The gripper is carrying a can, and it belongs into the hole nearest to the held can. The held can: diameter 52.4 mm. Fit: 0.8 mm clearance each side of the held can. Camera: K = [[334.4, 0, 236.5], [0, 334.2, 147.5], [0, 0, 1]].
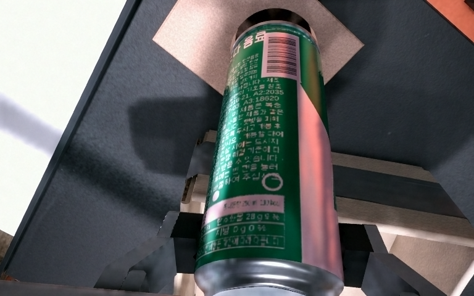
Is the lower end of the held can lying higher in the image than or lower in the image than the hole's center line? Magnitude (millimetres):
0.2 mm lower

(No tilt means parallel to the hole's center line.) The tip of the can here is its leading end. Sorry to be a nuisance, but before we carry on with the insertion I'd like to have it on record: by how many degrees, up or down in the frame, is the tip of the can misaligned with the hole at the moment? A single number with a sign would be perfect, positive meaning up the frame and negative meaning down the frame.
+24°

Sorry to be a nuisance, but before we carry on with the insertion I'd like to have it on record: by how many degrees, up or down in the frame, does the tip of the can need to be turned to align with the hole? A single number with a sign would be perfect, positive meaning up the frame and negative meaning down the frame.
-24°

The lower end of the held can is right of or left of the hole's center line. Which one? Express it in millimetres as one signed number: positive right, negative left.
0.7

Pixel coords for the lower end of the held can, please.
(274, 60)

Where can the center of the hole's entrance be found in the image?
(273, 55)

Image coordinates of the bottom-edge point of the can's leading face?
(272, 93)

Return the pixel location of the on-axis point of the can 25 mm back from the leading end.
(273, 89)

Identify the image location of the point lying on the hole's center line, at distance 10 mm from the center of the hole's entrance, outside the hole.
(273, 59)

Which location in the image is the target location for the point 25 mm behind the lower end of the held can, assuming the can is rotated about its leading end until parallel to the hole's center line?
(275, 71)

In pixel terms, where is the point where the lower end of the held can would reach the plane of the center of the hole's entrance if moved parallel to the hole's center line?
(274, 55)

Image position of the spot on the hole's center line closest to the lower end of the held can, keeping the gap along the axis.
(273, 59)
